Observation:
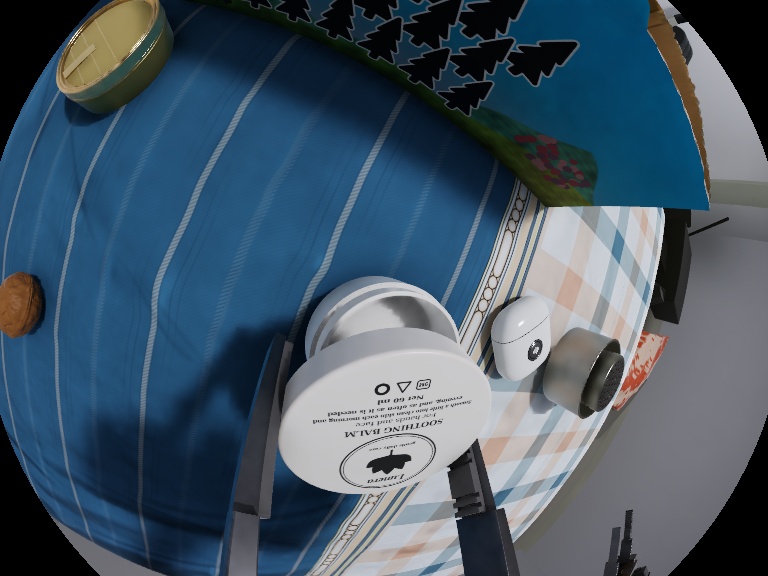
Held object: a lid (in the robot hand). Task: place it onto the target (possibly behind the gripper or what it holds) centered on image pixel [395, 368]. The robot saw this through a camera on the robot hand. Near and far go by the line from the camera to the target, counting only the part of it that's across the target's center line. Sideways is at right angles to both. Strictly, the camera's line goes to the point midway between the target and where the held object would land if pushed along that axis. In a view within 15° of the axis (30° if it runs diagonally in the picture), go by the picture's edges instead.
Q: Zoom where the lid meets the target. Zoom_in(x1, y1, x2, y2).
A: zoom_in(160, 230, 480, 550)
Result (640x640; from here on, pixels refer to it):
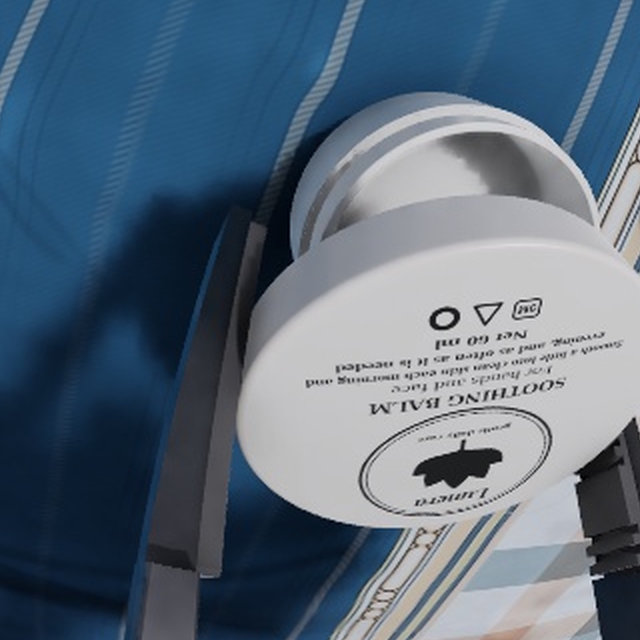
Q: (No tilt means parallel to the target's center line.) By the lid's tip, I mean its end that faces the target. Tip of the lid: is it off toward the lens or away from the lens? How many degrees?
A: Toward the lens, 7°
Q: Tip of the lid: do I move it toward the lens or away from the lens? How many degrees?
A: Away from the lens, 7°
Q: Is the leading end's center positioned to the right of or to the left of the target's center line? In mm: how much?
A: 14.2 mm left
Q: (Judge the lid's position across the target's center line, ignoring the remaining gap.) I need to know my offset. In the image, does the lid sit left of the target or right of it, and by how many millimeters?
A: Left of it, 14.2 mm
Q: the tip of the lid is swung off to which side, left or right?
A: right
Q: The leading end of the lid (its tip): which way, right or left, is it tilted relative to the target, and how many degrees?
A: Right, 10°
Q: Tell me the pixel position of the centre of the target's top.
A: (471, 276)
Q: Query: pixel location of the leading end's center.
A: (447, 371)
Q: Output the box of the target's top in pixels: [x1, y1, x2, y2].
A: [314, 123, 601, 401]
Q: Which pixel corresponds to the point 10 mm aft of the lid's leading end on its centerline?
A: (463, 415)
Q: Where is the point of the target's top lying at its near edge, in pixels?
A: (387, 152)
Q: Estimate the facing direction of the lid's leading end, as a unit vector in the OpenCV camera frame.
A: [-0.25, -0.35, 0.90]
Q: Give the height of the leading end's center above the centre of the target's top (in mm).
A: 22.1
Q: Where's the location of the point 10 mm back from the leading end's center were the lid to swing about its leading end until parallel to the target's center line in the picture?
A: (469, 406)
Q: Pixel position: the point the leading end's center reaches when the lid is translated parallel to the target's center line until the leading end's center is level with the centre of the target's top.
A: (410, 311)
